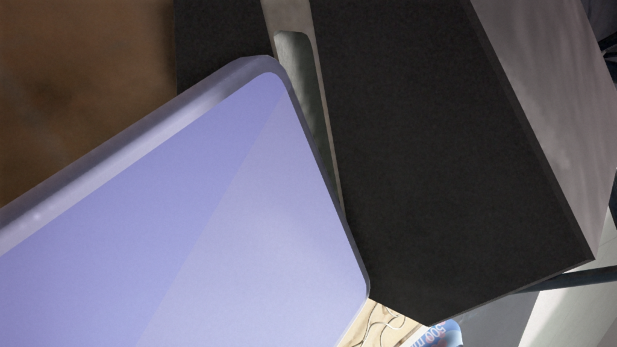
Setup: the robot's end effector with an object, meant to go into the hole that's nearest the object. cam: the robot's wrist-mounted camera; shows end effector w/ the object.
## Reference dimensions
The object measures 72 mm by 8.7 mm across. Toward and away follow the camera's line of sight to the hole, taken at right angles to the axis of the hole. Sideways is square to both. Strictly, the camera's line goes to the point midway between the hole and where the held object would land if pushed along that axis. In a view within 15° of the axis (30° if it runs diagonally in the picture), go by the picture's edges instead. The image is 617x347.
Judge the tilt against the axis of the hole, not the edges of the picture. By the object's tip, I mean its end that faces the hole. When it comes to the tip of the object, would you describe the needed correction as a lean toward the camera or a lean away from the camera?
Away

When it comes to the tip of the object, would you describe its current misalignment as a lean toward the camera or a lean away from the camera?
Toward

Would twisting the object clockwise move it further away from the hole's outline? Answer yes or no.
No

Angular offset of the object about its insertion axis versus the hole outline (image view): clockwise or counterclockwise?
counterclockwise

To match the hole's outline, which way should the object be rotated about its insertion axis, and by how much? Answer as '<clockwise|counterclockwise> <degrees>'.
clockwise 12

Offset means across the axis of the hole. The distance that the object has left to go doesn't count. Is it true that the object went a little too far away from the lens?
No

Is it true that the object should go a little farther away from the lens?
Yes

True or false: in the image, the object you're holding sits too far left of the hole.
False
